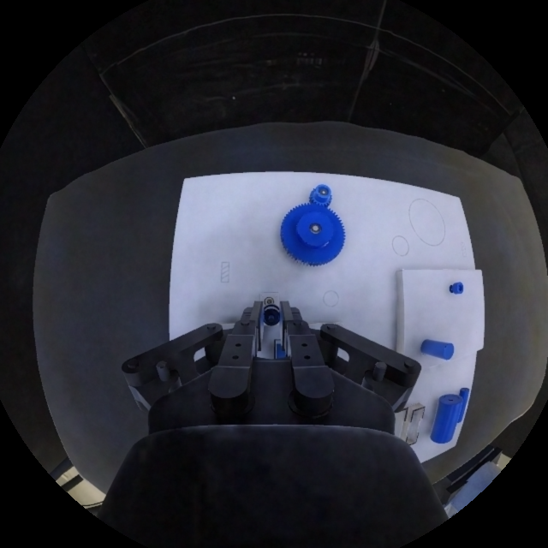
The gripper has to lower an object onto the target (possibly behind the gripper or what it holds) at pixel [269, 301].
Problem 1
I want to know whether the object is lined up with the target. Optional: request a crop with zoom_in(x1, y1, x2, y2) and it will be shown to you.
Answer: zoom_in(220, 250, 320, 350)
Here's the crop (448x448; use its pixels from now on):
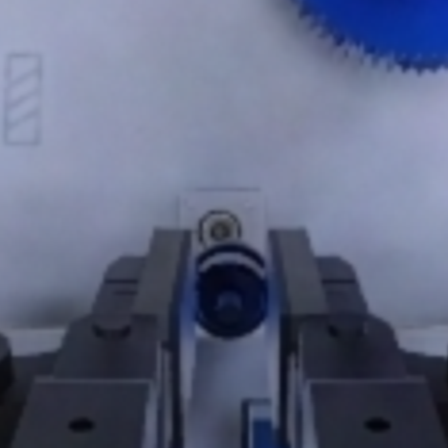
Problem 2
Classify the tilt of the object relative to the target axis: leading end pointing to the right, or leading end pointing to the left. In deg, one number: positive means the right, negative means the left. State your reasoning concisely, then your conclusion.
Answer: Leading end at (230, 277)
20 mm back along its center line: (229, 309)
If it were straight, that would be at (227, 281)
The difference has a component of 1.2 px to the right
At about 6.25 px/mm, that's 1.2 / 6.25 = 0.2 mm
Its rear end leans asin(0.2 / 20) = 1° that way, so its leading end points to the left
Answer: -1
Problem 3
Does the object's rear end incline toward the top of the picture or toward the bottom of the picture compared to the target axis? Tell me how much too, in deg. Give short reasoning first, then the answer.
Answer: Leading end at (230, 277)
20 mm back along its center line: (229, 309)
If it were straight, that would be at (227, 281)
The difference has a component of 28.4 px toward the bottom of the picture
At about 6.2 px/mm, that's 28.4 / 6.2 = 4.6 mm
Its rear end leans asin(4.6 / 20) = 13° that way, so its leading end points toward the top of the picture
Answer: Down, 13°
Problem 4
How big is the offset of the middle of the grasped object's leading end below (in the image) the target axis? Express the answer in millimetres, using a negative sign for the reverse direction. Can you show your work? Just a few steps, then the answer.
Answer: Leading end at (230, 277), target at (219, 231)
Gap along the axis ≈ 4.1 mm
Pushed straight on, it lands at (230, 277)
Its miss has a component of 45.5 px toward the bottom of the picture
Scale that way ≈ 5.36 px/mm
Offset = 45.5 / 5.36 = 8.5 mm
Answer: 8.5
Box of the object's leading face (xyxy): [189, 238, 271, 316]
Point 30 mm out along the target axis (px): (213, 227)
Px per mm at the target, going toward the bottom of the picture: 5.4
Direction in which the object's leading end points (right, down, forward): [0.00, -0.08, 1.00]
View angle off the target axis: 2°
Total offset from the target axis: 8.8 mm
